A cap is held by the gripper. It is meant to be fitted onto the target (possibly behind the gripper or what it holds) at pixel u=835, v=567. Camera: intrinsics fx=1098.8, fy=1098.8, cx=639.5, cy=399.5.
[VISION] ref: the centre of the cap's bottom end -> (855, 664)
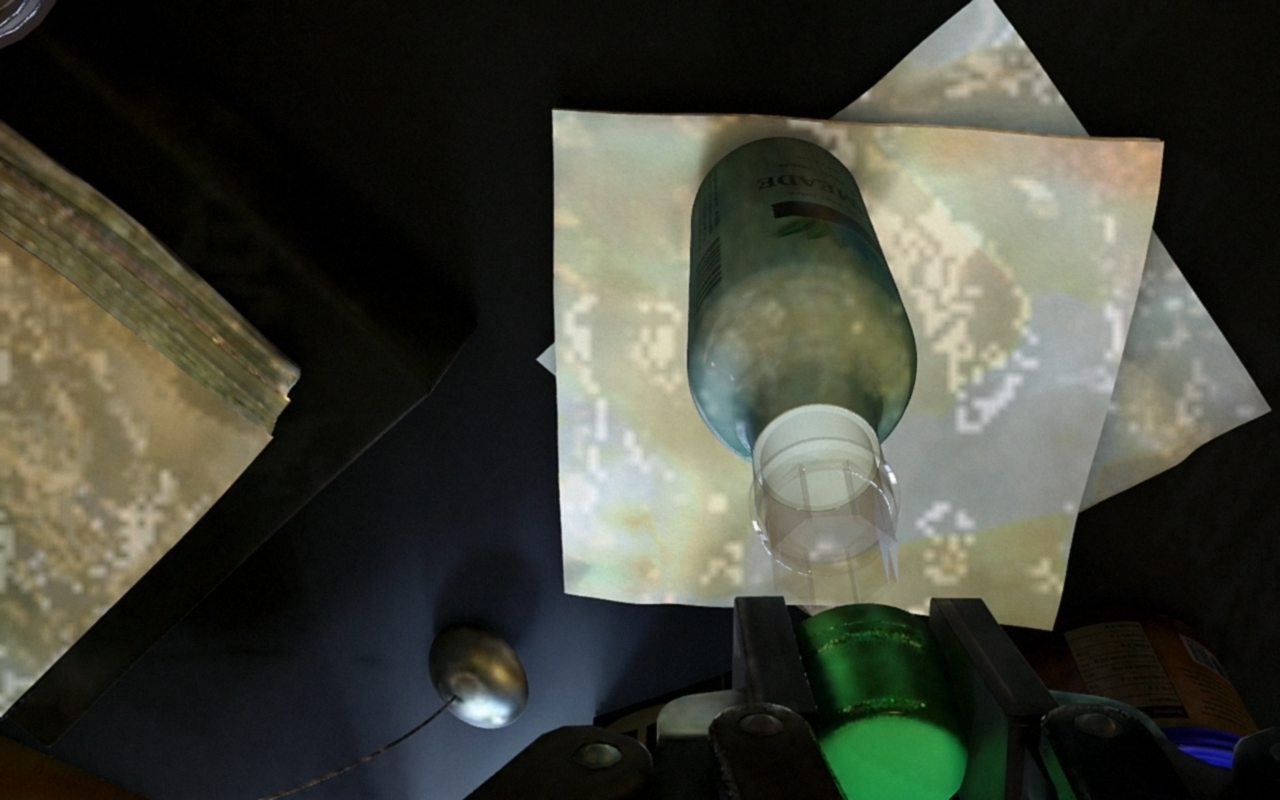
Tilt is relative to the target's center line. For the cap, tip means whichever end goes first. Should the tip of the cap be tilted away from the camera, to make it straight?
Yes

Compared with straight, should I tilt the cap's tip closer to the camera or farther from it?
Farther from the camera.

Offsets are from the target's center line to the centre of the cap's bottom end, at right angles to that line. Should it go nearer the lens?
Yes

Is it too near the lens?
No

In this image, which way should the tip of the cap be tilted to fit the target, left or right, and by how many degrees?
Right, 3 degrees

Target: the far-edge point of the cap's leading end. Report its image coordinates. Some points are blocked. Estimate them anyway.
(864, 720)

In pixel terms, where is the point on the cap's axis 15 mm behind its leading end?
(875, 744)

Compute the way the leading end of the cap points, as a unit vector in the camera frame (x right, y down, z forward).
[-0.02, -0.54, 0.84]

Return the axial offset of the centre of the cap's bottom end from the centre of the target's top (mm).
13.7 mm

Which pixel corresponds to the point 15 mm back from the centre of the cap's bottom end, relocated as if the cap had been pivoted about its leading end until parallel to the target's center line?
(868, 740)

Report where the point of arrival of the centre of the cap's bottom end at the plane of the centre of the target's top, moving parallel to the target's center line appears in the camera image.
(845, 604)
